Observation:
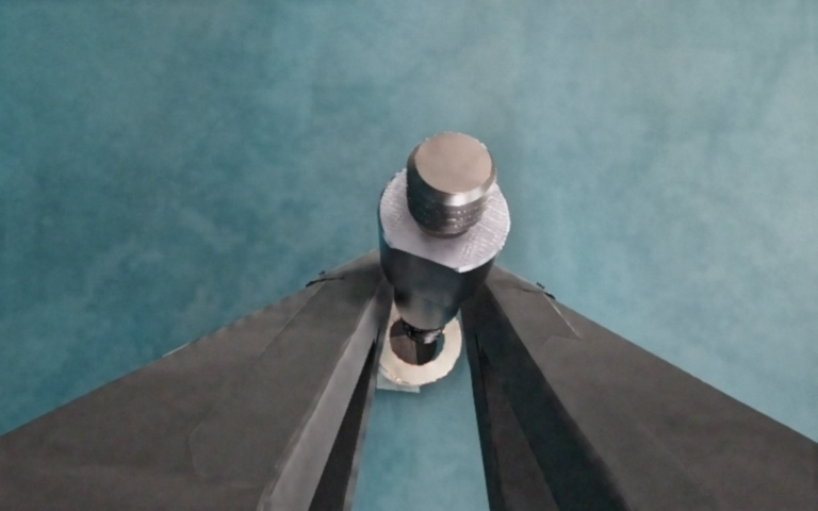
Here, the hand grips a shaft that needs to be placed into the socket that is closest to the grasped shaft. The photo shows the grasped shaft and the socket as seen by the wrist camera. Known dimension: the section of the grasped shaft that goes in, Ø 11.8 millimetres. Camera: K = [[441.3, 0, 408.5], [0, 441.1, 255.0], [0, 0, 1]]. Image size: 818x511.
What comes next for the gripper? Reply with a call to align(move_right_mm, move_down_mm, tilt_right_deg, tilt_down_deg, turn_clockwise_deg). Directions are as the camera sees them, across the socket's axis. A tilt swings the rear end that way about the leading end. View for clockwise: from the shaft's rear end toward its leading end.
align(-0.4, 2.5, 7, 7, 0)

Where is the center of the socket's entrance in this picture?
(417, 336)

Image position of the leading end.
(423, 323)

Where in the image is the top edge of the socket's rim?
(416, 309)

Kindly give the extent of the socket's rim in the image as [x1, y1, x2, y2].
[389, 309, 444, 365]

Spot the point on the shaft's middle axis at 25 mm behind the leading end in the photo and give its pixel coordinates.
(430, 287)

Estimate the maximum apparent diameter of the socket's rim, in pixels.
57

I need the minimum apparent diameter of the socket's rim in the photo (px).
54

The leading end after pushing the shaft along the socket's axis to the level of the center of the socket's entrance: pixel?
(418, 328)

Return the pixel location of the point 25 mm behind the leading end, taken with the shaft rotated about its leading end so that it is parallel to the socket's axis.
(444, 301)
